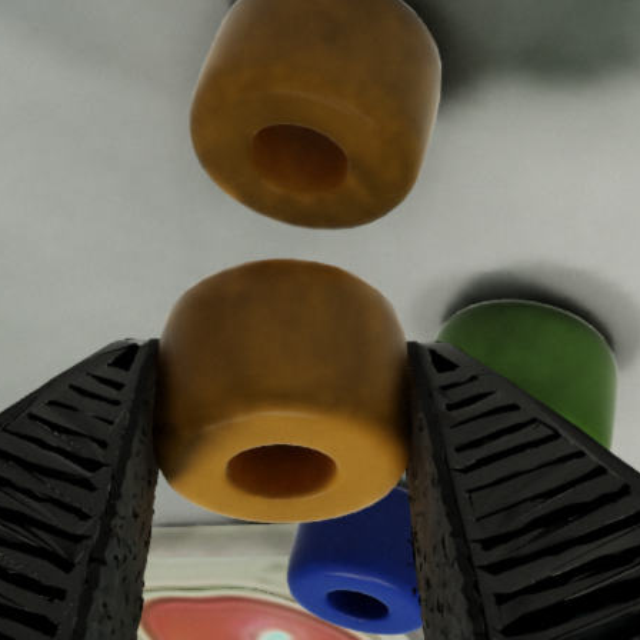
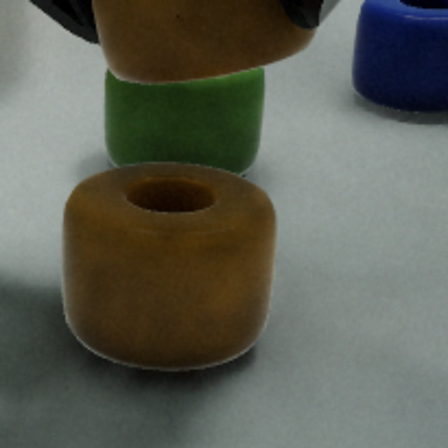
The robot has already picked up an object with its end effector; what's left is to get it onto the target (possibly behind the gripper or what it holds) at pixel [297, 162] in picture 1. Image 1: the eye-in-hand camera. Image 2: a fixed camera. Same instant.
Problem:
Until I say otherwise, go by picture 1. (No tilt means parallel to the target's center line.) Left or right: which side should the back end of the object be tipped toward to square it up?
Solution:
Left

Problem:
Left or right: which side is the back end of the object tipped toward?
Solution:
Right

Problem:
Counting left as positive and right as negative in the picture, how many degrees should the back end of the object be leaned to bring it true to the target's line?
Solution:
13.3°

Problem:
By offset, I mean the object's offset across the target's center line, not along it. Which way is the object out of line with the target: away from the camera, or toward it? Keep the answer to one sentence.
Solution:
It is out of line away from the camera.

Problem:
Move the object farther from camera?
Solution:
No

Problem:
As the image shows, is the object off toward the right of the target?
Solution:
Yes
